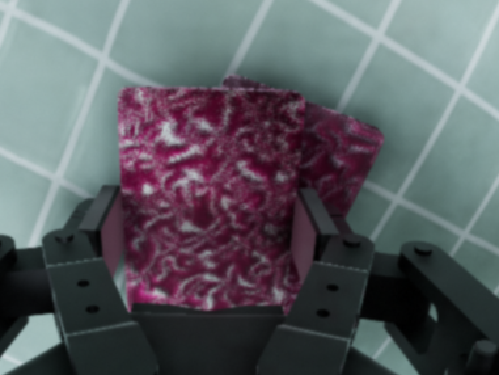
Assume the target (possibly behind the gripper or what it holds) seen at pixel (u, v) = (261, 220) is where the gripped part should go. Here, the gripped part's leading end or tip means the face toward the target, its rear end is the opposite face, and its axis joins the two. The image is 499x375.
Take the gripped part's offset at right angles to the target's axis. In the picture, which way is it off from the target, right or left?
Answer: left
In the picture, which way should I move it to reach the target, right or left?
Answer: right
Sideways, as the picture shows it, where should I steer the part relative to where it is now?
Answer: Further right
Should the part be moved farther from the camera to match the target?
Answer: Yes
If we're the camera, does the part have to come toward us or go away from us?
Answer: away from us
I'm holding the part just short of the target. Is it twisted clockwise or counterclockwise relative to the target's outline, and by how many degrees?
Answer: Counterclockwise, 19 degrees.
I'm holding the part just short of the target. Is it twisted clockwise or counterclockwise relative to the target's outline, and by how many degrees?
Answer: Counterclockwise, 19 degrees.
